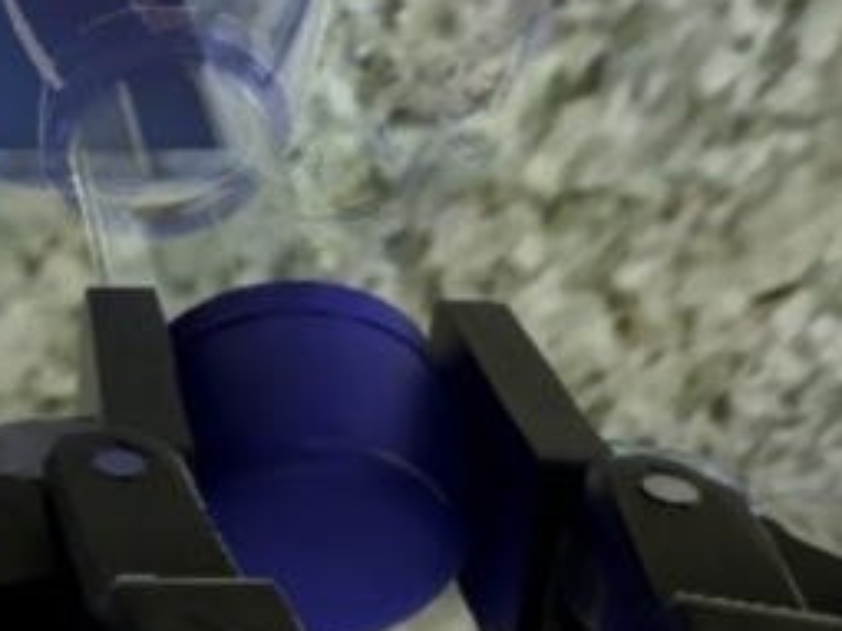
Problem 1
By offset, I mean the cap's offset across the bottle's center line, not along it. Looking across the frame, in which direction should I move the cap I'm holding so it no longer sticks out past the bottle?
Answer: To the left.
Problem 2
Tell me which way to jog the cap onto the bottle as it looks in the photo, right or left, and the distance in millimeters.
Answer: Left, 4 millimeters
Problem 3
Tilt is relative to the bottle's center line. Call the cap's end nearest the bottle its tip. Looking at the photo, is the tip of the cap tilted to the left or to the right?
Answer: To the right.
